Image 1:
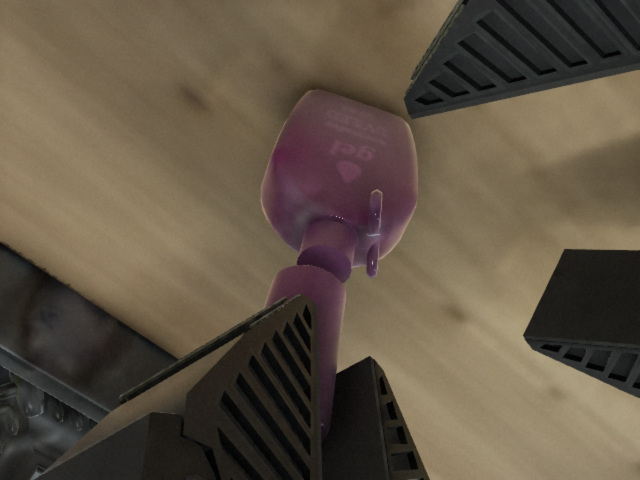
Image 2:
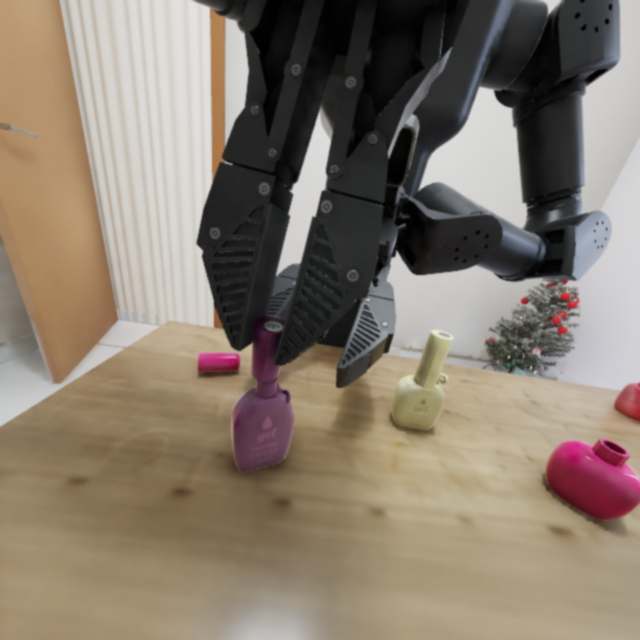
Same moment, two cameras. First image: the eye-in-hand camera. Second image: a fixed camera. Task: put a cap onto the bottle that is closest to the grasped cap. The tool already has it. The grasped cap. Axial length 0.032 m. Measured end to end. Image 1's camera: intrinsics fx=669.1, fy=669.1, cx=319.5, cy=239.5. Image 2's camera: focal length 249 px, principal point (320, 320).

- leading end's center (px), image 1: (309, 288)
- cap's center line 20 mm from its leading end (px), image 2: (269, 342)
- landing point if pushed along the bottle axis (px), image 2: (264, 380)
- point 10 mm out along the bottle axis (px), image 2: (268, 363)
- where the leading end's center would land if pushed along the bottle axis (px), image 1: (313, 270)
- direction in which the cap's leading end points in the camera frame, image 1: [0.16, -0.71, 0.68]
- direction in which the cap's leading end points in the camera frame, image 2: [-0.22, 0.84, 0.50]
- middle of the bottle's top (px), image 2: (266, 378)
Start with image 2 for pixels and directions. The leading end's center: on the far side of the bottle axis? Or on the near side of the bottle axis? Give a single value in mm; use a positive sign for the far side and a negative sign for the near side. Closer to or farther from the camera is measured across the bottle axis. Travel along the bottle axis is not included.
-2.2
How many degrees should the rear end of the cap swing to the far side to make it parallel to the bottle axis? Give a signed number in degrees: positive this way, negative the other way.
8
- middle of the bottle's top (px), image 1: (324, 267)
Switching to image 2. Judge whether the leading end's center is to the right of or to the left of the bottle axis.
left
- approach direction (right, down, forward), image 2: [-0.15, 0.91, 0.38]
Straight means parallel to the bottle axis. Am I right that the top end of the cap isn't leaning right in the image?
No
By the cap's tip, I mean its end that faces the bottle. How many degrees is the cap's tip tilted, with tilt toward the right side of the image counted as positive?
-3°
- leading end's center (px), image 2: (265, 372)
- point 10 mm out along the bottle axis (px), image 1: (317, 299)
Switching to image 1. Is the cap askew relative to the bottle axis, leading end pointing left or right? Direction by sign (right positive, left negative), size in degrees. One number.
1
